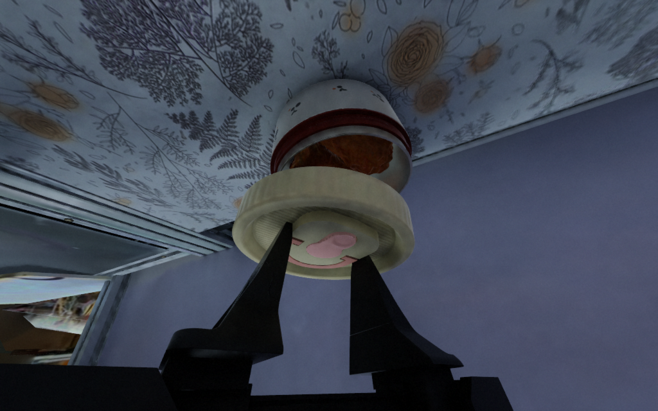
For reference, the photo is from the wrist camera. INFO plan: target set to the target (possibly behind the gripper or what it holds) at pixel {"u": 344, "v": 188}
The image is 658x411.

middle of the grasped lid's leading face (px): (324, 227)
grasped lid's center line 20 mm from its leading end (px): (322, 252)
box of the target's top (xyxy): [275, 132, 412, 219]
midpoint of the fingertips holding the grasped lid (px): (323, 238)
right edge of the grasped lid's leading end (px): (408, 226)
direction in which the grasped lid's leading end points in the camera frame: [0.05, -0.80, 0.60]
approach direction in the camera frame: [-0.11, -0.85, 0.52]
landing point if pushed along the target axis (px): (320, 190)

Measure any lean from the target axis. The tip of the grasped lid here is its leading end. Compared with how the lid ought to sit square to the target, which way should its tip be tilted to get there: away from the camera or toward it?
Toward it

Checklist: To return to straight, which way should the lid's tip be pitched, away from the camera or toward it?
The tip should be pitched 6.5° toward the camera.

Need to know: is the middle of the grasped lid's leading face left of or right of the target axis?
left

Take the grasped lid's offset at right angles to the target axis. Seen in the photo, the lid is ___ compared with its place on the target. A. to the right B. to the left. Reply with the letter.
B

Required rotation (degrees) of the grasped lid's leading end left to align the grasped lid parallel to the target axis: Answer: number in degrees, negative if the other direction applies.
8.7
